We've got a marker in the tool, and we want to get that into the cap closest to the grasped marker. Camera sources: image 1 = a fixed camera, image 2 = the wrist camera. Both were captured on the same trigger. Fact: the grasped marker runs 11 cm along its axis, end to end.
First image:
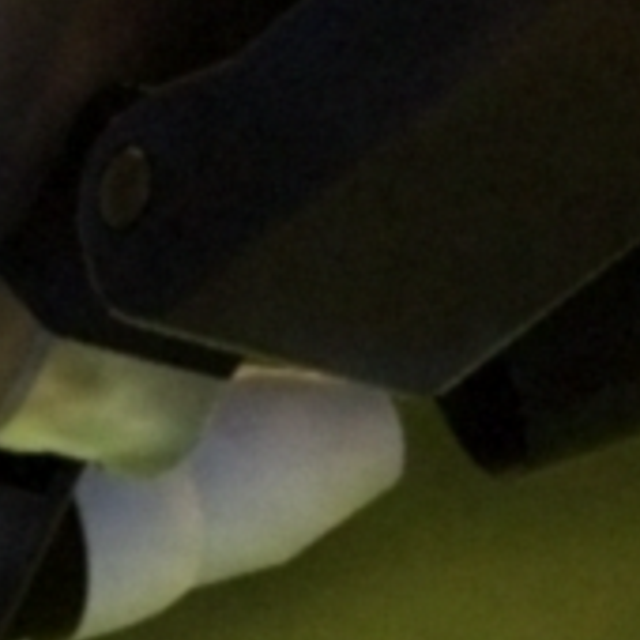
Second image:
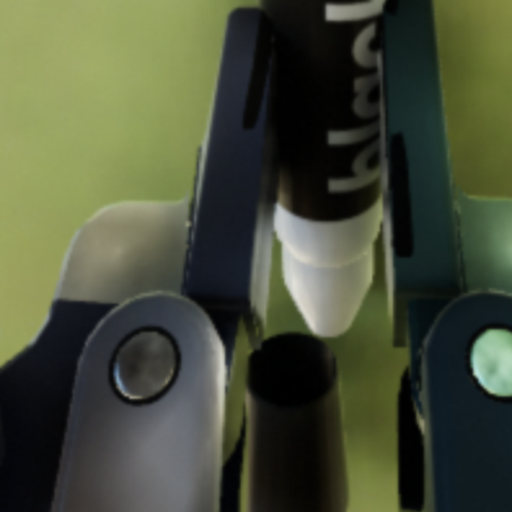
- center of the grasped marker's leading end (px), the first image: (374, 431)
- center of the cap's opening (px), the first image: (474, 382)
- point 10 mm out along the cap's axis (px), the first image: (353, 437)
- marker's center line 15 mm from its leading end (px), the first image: (193, 480)
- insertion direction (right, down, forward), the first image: [0.86, -0.40, 0.30]
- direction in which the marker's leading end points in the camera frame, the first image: [0.87, -0.26, 0.42]
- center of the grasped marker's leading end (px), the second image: (328, 315)
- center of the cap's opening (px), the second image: (291, 368)
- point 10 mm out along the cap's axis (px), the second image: (290, 314)
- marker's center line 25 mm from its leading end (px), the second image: (327, 197)
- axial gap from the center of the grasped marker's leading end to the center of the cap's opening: 0.0051 m
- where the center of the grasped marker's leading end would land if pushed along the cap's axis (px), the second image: (328, 342)
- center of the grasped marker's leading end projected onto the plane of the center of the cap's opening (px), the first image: (435, 404)

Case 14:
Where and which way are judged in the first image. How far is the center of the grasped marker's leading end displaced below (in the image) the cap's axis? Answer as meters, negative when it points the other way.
0.0002

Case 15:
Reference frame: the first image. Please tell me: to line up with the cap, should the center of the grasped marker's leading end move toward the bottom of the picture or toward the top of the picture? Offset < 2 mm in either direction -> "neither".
neither

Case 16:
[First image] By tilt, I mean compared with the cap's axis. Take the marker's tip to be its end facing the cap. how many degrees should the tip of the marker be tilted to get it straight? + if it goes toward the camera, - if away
+8°

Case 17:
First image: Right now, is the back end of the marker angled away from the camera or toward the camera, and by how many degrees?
Toward the camera, 8 degrees

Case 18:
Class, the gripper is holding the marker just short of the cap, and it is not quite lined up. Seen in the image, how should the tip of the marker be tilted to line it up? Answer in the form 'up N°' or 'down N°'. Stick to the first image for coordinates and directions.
up 8°

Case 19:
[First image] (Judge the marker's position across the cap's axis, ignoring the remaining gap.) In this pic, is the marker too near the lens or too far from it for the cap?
Too far

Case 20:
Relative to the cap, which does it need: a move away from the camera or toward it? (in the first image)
toward

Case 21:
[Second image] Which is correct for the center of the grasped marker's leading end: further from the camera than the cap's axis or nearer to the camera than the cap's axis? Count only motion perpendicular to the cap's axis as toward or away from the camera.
further

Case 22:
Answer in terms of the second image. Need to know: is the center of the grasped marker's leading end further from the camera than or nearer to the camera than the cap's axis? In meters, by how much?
0.0054 m further
